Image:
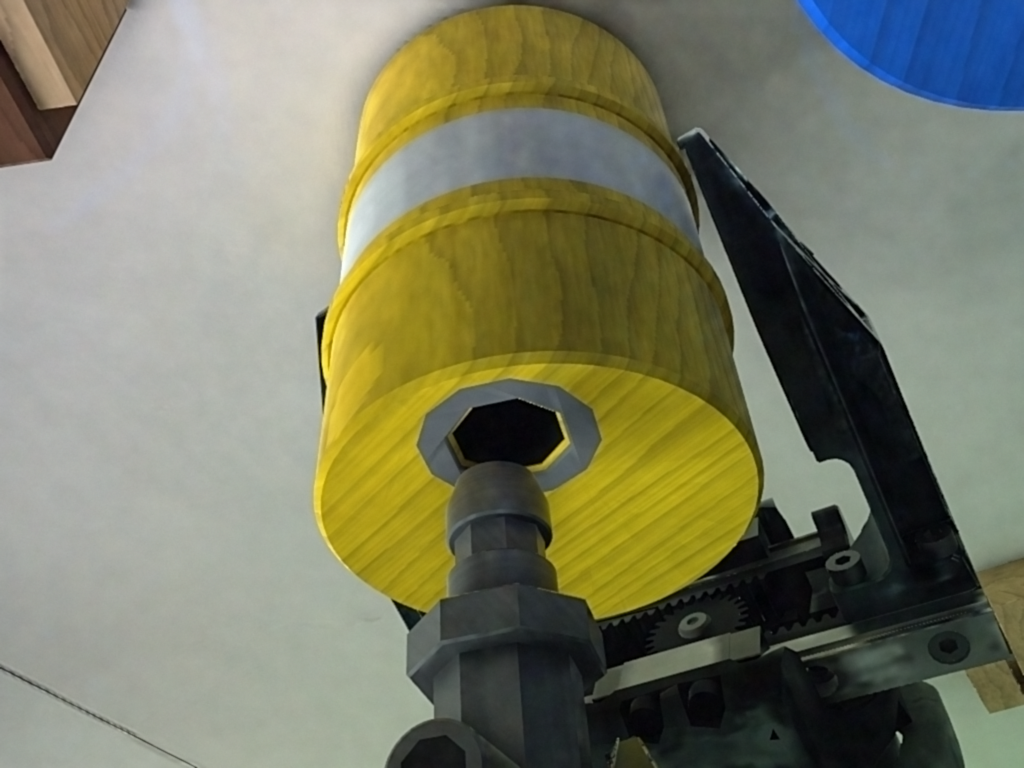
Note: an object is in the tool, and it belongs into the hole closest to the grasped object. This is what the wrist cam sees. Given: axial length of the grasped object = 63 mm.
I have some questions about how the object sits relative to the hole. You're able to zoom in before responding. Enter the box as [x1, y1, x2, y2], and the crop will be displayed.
[250, 248, 770, 768]
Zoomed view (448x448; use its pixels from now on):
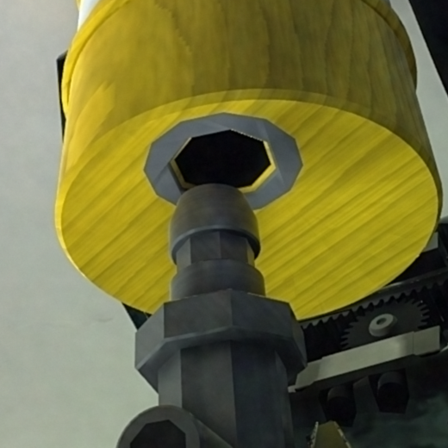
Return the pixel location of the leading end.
x=212, y=203
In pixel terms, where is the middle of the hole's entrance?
x=223, y=167
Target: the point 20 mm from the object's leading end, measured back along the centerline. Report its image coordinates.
x=220, y=338
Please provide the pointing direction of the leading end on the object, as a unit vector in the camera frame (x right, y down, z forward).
[-0.06, -0.75, 0.66]
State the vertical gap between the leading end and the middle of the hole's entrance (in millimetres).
6.3 mm
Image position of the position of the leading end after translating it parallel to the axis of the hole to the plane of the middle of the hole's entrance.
x=210, y=168
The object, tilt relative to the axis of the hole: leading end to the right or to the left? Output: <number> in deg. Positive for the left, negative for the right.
1
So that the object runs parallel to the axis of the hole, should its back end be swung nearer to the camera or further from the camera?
nearer
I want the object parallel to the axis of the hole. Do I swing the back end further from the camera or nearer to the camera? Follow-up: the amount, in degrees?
nearer, 2 degrees
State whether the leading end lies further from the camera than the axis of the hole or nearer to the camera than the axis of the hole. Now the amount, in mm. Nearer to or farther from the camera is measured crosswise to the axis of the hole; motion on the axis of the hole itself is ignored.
0.0 mm
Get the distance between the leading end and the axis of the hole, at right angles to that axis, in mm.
1.8 mm
